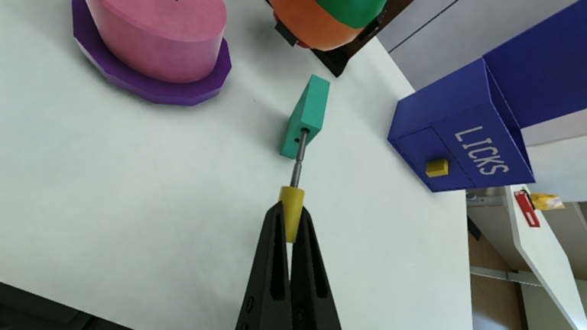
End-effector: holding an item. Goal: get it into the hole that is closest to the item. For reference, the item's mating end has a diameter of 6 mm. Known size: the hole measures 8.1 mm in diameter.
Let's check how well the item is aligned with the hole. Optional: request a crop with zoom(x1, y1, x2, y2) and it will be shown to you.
zoom(260, 100, 360, 200)
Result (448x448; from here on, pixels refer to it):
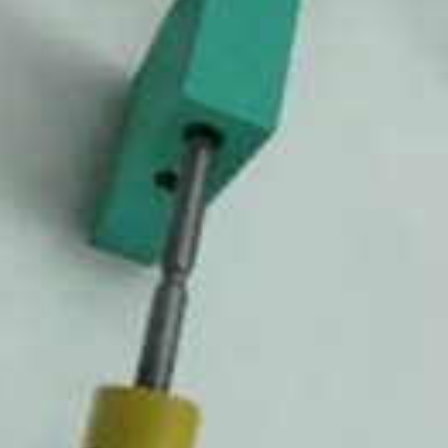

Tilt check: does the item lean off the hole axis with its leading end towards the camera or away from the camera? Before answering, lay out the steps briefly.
If it were straight, the item would be seen about 56° from end-on
It's seen about 63° from end-on
Its tail end leans 63 - 56 = 7° away from the camera, so its leading end points towards the camera
So: towards

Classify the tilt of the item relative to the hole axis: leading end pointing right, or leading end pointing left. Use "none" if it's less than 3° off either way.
none

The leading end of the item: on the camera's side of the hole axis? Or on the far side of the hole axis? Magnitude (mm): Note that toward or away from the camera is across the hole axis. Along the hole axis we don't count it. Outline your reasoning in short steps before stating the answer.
Leading end at (202, 139), hole at (202, 137)
Gap along the axis ≈ 1.0 mm
Pushed straight in, it lands at (203, 135)
Its miss has a component of 2.3 px towards the camera
Scale that way ≈ 3.21 px/mm
Offset = 2.3 / 3.21 = 0.7 mm
So: camera's side, 0.7 mm
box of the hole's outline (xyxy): [180, 123, 225, 150]
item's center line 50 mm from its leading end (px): (146, 412)
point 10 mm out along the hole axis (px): (192, 183)
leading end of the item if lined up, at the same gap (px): (201, 141)
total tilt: 7°
